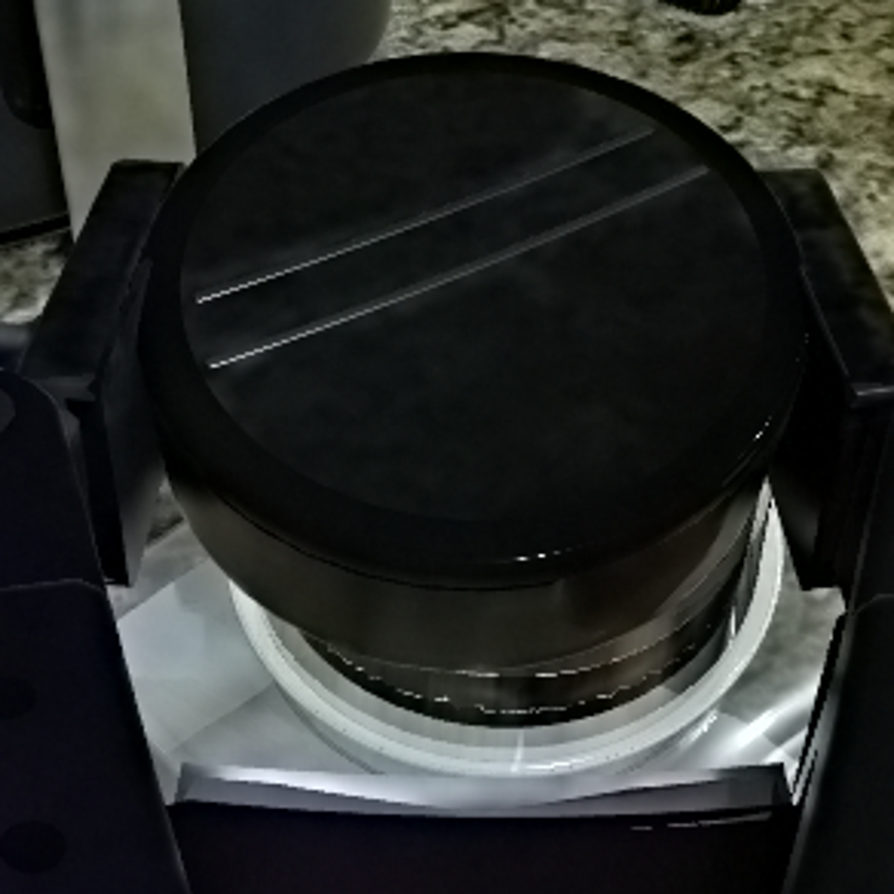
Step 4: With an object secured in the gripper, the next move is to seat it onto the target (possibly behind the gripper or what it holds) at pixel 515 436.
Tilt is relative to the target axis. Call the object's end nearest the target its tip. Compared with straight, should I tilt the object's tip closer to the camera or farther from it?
Closer to the camera.
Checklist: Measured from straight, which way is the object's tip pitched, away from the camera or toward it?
The tip is pitched 7.4° away from the camera.
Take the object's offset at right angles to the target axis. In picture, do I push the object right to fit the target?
Yes
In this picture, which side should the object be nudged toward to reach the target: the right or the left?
It should be nudged toward the right.
